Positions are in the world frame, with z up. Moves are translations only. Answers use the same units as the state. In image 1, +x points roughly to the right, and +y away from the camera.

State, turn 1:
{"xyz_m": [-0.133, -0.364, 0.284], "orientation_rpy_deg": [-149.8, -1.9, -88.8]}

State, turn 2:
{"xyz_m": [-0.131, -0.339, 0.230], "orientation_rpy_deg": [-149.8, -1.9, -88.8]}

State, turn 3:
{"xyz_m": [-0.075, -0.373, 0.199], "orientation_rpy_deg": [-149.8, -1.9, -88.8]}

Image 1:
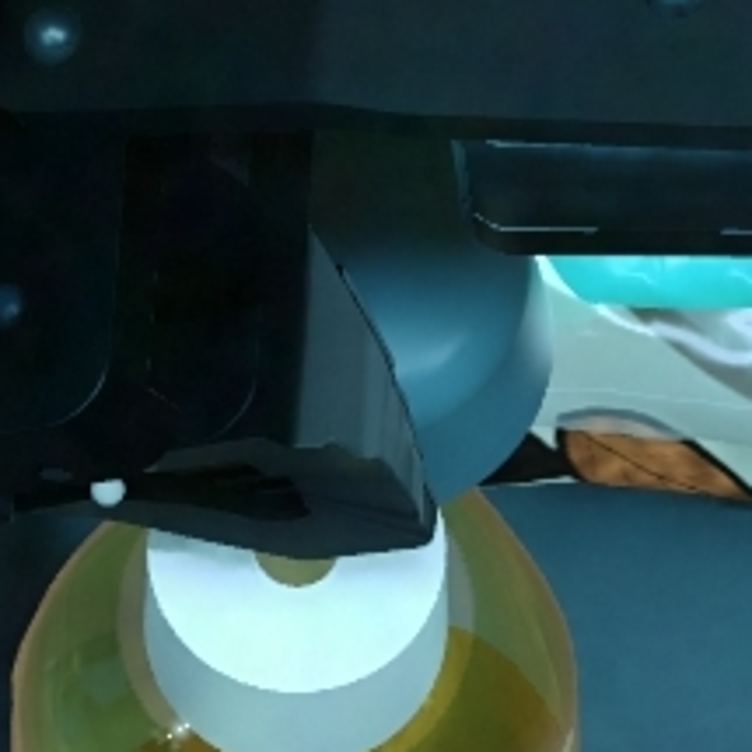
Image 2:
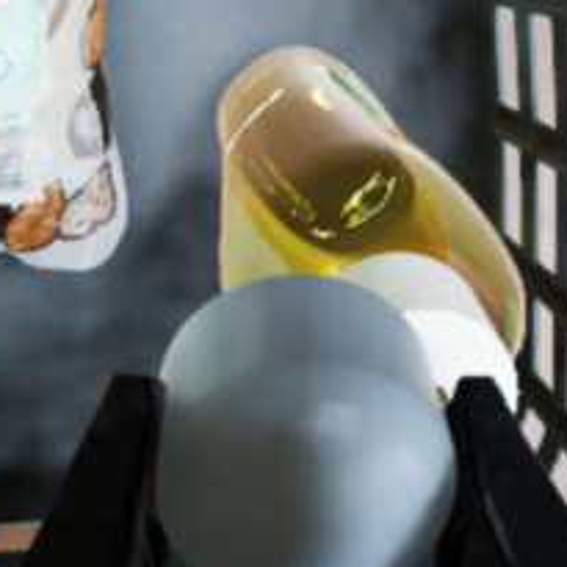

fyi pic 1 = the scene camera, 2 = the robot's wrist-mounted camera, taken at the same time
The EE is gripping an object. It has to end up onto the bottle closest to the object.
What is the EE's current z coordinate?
0.199
